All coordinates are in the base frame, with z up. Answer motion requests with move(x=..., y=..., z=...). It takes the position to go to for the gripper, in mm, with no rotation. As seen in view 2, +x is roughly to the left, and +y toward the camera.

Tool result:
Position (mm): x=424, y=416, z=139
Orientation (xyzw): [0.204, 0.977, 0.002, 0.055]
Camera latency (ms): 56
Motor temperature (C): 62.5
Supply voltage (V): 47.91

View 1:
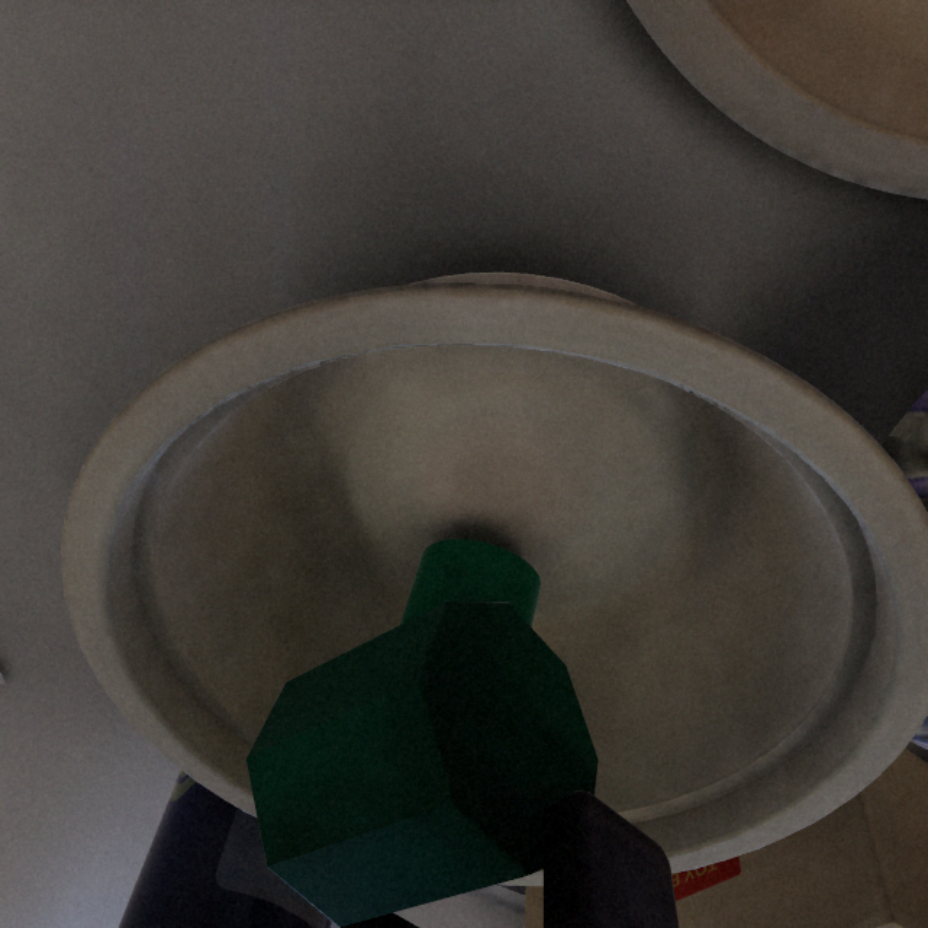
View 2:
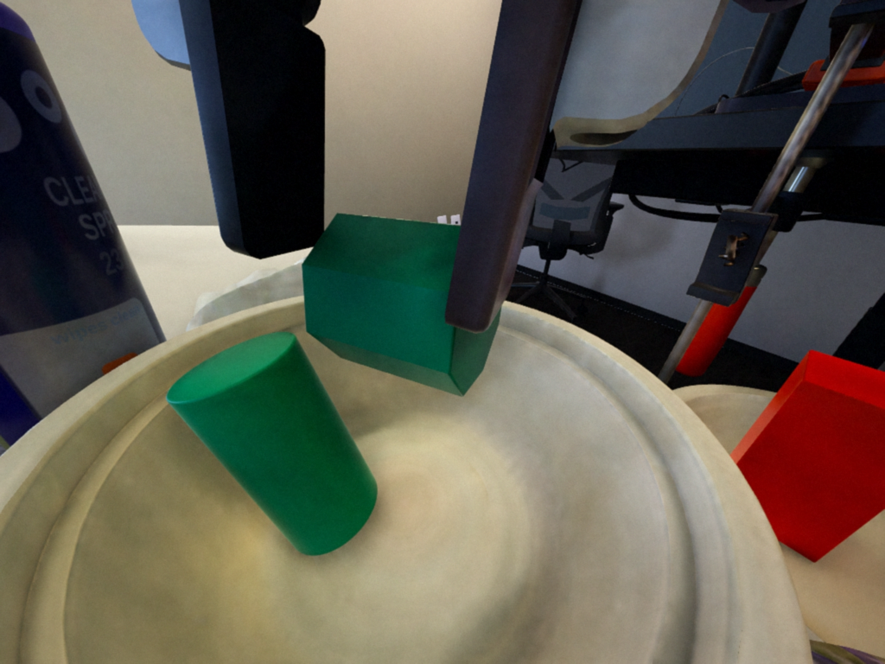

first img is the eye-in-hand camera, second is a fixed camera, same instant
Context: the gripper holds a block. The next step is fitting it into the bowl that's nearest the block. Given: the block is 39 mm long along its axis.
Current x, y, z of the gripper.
x=424, y=416, z=139
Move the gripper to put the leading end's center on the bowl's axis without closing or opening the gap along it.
move(x=426, y=422, z=139)
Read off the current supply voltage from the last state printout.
47.91 V
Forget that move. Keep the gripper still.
move(x=424, y=416, z=139)
